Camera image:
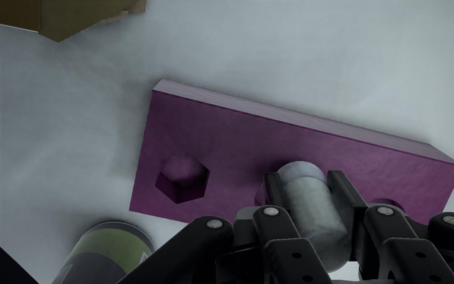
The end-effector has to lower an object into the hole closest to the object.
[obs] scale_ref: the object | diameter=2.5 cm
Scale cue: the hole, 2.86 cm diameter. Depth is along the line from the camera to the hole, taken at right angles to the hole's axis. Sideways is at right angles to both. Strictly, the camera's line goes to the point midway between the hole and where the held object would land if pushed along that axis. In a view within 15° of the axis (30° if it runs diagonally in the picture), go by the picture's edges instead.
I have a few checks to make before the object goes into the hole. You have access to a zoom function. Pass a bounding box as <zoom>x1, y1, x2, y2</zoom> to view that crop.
<zoom>140, 34, 390, 284</zoom>
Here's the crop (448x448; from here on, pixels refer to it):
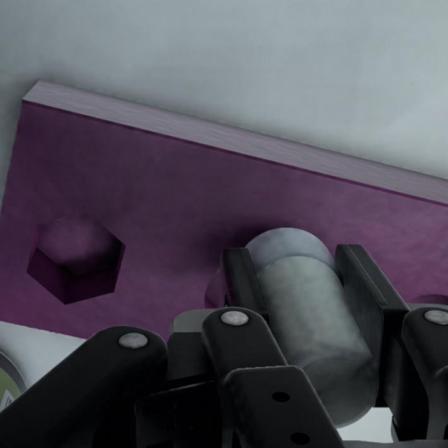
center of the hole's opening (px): (255, 300)
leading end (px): (283, 272)
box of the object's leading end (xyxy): [234, 226, 332, 316]
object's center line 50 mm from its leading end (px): (329, 387)
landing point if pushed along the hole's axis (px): (274, 251)
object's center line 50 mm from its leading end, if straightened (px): (331, 386)
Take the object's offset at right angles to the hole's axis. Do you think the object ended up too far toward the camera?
Yes
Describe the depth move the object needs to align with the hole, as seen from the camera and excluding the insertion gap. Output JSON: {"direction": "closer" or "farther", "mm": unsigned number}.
{"direction": "farther", "mm": 12.3}
